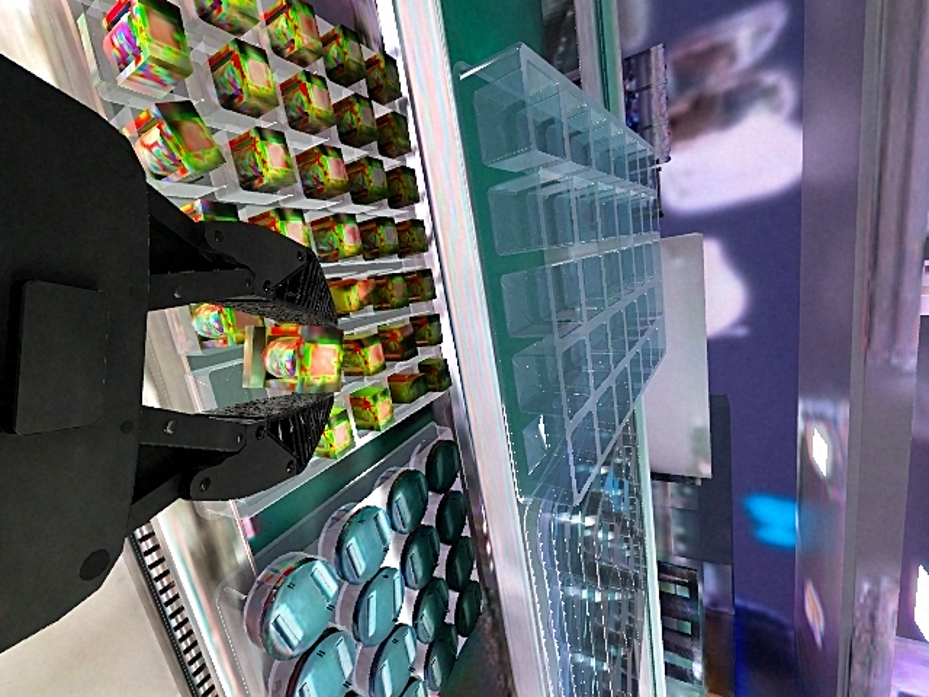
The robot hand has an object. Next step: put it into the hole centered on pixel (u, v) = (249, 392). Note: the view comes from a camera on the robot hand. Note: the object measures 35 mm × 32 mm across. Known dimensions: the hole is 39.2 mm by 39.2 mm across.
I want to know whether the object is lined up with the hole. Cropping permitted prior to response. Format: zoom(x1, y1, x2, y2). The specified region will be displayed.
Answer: zoom(130, 260, 400, 530)
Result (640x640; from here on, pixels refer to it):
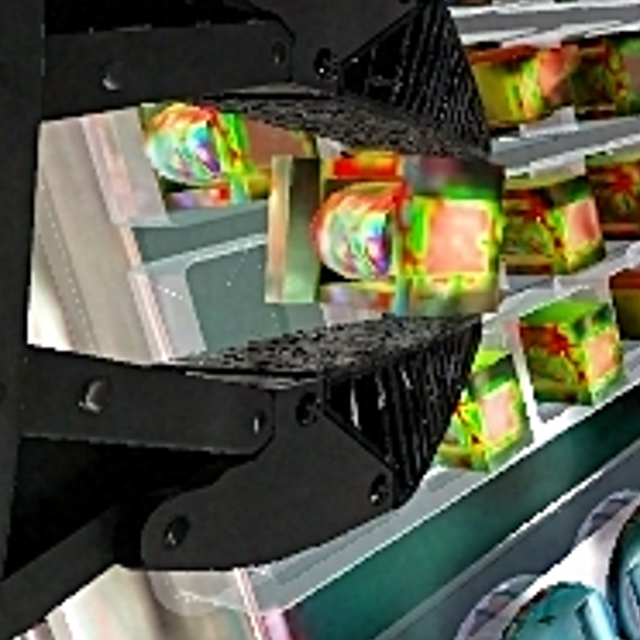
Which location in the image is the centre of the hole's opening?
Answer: (281, 314)
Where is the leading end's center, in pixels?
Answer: (337, 229)
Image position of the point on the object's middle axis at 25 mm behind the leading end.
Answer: (391, 233)
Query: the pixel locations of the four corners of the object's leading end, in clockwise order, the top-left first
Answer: (271, 171), (401, 180), (396, 282), (265, 285)
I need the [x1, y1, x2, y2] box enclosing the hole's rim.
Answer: [180, 222, 366, 417]
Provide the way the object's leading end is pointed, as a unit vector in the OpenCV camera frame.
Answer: [-0.80, -0.02, 0.61]
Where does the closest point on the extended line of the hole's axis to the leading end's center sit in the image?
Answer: (366, 316)
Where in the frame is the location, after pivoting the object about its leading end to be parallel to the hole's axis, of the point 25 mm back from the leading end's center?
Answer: (404, 226)
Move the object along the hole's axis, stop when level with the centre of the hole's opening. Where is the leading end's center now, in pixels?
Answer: (252, 234)
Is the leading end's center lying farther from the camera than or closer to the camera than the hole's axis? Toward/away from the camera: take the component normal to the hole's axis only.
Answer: closer
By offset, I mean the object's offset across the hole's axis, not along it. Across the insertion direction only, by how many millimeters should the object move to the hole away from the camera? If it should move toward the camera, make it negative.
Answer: +8.2 mm
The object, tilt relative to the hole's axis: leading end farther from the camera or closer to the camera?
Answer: farther
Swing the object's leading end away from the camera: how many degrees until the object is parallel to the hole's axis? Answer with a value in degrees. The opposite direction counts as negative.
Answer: -7
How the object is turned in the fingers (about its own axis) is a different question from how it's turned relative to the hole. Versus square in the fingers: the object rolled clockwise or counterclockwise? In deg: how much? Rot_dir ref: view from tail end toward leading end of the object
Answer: 0°
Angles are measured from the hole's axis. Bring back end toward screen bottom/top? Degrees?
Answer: Toward screen top, 4°
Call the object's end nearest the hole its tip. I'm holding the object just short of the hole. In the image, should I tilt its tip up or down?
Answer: Down
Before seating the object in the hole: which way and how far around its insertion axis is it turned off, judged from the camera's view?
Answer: clockwise 16°
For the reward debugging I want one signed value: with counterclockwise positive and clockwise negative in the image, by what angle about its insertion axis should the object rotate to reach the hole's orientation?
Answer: 16°
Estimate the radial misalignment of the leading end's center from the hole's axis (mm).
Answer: 22.8
